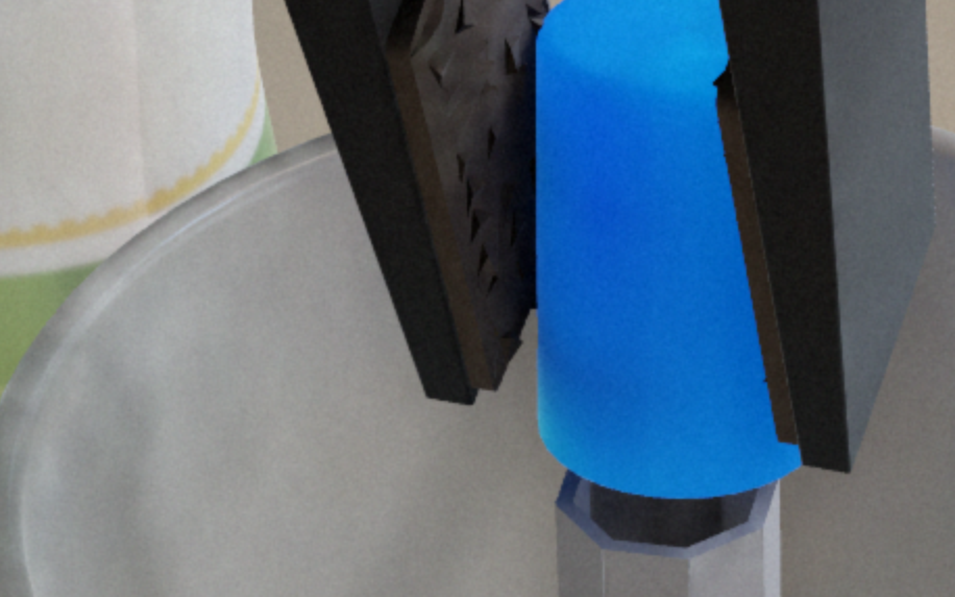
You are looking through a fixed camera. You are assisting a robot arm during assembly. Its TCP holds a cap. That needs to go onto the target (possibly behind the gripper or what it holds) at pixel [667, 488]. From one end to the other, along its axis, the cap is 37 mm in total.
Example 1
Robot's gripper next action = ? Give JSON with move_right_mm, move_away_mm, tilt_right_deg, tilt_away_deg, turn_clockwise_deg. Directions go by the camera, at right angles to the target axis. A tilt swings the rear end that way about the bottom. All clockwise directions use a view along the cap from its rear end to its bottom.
{"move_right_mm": -1.3, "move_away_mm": -4.8, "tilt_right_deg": -2, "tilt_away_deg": -6, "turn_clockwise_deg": 0}

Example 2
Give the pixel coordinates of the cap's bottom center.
[680, 425]

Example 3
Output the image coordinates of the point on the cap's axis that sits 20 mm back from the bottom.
[683, 215]

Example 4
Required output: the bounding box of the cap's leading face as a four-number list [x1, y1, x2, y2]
[538, 353, 823, 500]

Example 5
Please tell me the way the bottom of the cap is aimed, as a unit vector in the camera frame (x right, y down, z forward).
[0.02, 0.85, 0.52]

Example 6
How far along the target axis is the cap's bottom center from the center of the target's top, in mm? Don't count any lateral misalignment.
3.0 mm

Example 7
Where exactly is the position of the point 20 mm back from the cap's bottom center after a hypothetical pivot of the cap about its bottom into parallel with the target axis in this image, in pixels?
[676, 230]

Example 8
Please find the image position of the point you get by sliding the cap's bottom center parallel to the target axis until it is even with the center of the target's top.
[681, 453]

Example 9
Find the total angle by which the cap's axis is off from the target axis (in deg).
7
